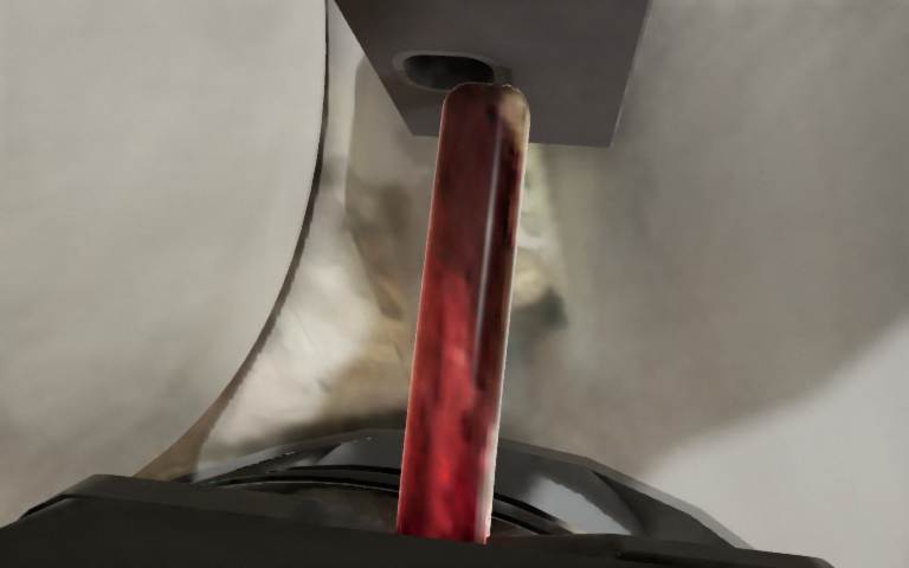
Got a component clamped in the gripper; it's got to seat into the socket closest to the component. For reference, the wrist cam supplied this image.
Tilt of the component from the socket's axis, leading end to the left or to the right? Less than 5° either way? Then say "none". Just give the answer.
none
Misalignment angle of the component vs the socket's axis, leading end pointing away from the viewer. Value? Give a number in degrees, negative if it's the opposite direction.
-1.1
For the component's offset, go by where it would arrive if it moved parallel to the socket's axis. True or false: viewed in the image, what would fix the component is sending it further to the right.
False
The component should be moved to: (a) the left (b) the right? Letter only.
a
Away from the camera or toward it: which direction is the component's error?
Toward the camera.
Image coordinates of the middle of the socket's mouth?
[449, 73]
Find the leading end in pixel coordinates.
[489, 88]
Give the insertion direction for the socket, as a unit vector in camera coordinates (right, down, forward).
[0.11, -0.99, 0.11]
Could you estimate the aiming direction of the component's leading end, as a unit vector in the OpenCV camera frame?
[0.10, -0.99, 0.09]
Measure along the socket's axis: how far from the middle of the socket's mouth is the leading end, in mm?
3 mm
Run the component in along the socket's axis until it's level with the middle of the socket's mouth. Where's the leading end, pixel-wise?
[490, 73]
